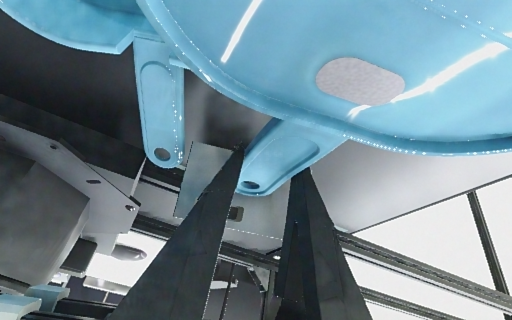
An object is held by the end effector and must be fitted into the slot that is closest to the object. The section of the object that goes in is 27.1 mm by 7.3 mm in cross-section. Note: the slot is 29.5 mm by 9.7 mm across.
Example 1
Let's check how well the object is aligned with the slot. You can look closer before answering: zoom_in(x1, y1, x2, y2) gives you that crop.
zoom_in(190, 90, 360, 260)
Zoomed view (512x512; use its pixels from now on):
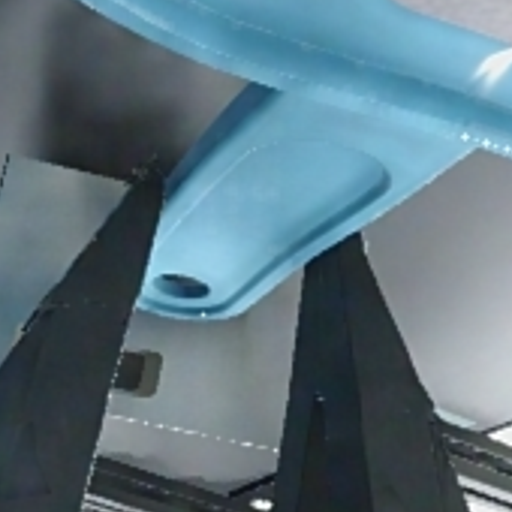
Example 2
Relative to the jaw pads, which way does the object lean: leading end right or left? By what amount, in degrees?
Left, 2 degrees
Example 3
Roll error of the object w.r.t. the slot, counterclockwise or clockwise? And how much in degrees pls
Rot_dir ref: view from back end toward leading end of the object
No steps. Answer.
Clockwise, 1 degree
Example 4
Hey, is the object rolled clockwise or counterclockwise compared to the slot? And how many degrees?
Clockwise, 1 degree
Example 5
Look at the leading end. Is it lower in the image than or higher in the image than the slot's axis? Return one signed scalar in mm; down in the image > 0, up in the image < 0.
-12
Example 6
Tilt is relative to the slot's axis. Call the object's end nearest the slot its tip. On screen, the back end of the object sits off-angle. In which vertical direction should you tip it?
Down
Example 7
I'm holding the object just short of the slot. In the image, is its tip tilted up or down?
Down
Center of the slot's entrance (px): (86, 361)
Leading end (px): (158, 299)
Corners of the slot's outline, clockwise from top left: (18, 321), (165, 353), (154, 402), (5, 370)
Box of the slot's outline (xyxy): [5, 321, 165, 402]
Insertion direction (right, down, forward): [-0.15, 0.17, 0.97]
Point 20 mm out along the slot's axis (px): (89, 362)
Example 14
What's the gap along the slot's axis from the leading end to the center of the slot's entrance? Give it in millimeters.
Hard to tell when looking along the axis: about 0 to 14 mm. A side view would help.
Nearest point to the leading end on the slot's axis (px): (86, 362)
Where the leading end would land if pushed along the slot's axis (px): (157, 300)
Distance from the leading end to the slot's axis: 18 mm
